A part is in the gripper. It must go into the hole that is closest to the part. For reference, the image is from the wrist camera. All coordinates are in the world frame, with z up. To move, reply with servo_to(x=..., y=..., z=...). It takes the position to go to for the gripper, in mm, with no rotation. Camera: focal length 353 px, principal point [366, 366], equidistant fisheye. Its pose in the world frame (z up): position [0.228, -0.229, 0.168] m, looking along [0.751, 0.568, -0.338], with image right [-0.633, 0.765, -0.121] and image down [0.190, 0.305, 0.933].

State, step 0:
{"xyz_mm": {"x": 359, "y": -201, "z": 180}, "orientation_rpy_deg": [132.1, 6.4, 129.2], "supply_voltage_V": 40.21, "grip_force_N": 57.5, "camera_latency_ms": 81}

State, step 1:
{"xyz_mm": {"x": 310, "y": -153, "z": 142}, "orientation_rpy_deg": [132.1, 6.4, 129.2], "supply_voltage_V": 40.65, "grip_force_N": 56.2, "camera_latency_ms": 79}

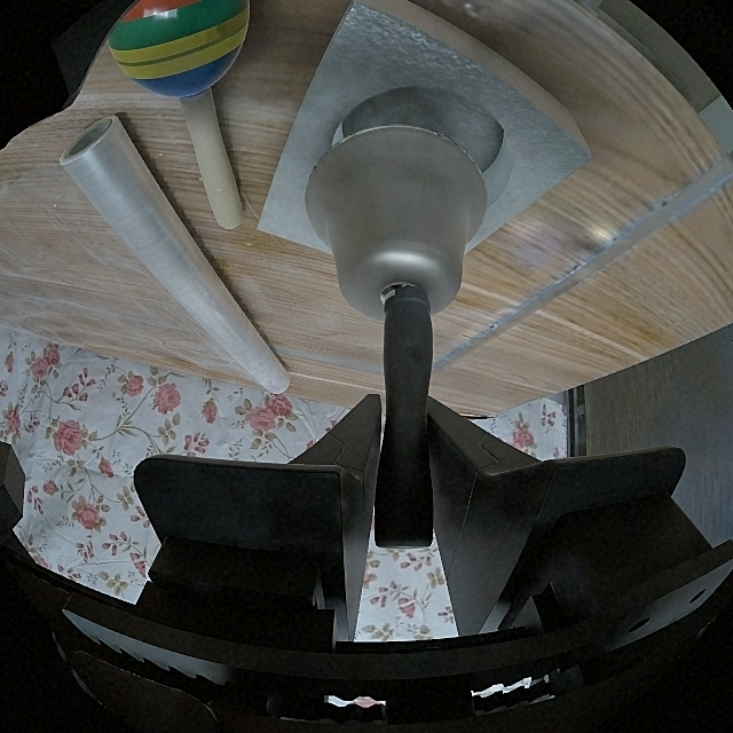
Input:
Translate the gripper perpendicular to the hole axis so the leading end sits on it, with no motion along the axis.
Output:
servo_to(x=296, y=-153, z=142)
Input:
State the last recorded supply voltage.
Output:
40.65 V
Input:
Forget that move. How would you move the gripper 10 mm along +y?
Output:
servo_to(x=310, y=-143, z=142)
